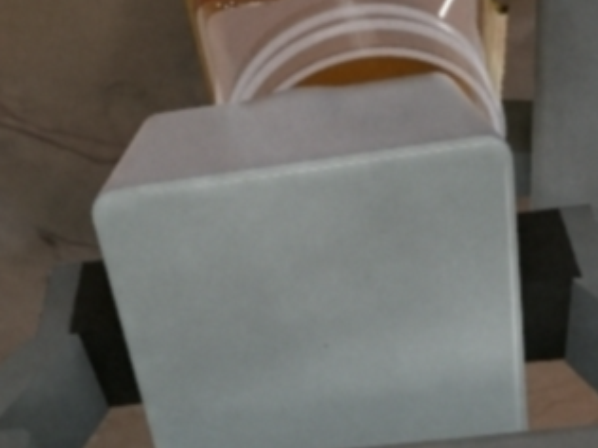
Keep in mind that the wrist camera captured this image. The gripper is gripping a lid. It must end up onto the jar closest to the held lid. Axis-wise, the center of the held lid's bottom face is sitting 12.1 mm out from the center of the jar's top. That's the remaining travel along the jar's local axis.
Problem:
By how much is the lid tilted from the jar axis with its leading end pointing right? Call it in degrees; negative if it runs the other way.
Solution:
2

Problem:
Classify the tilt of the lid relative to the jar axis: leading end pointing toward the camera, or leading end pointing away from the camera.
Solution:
Away

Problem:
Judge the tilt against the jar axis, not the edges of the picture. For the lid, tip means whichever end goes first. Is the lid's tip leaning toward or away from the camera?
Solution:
It's leaning away from the camera.

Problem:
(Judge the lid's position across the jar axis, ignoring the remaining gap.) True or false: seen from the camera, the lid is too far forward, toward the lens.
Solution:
False

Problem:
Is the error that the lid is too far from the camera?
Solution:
Yes

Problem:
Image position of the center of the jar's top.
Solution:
(370, 168)

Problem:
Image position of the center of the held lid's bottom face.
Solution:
(317, 235)

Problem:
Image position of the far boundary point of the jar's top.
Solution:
(389, 263)

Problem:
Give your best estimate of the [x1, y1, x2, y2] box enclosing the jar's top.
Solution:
[234, 50, 503, 266]

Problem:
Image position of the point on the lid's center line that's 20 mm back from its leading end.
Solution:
(322, 293)

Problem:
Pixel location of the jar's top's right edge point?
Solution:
(505, 137)

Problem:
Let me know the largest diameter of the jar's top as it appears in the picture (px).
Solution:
274

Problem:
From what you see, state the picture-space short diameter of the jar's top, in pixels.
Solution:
211

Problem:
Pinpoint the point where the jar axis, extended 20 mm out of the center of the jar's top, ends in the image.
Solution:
(390, 243)

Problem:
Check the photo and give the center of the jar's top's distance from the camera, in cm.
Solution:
17.6 cm

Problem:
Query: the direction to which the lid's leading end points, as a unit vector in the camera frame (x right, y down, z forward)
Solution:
[-0.03, -0.46, 0.89]

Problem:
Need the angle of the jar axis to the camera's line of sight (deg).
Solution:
39

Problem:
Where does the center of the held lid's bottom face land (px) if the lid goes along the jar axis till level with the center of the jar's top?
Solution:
(308, 190)

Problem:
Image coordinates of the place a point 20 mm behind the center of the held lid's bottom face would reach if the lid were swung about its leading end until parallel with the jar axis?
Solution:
(333, 321)
